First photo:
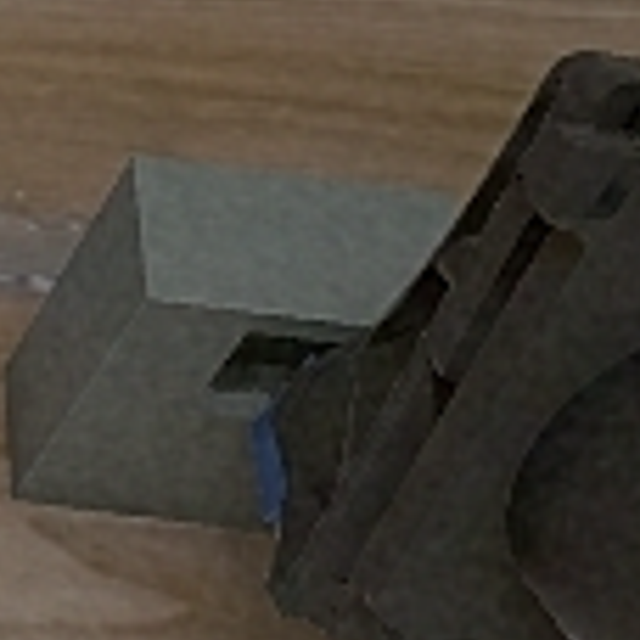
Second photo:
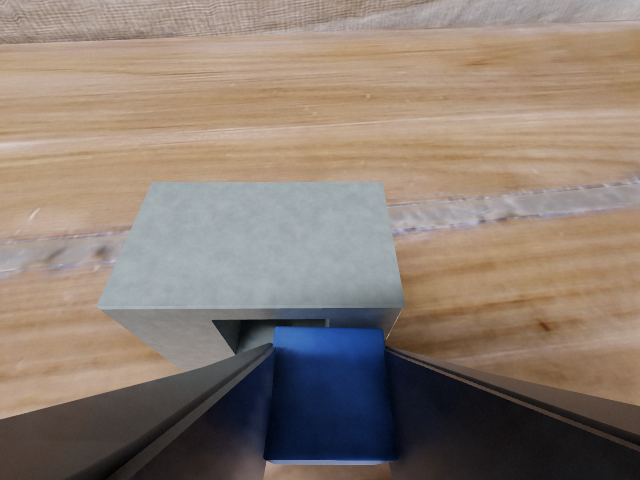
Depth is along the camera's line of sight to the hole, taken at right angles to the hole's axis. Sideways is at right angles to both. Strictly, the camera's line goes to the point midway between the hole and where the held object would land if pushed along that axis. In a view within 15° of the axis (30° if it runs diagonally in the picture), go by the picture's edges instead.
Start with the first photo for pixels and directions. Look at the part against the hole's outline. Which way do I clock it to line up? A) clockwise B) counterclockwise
B

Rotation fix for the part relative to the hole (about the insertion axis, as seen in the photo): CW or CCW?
CCW

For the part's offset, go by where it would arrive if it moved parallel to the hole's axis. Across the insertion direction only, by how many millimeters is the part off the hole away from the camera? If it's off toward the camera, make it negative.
+8.3 mm

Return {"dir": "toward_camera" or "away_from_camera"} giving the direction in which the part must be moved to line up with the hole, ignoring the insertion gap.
{"dir": "toward_camera"}

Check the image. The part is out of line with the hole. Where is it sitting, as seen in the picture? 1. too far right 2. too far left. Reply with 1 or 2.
1

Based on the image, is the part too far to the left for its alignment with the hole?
No

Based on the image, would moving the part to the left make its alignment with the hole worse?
No
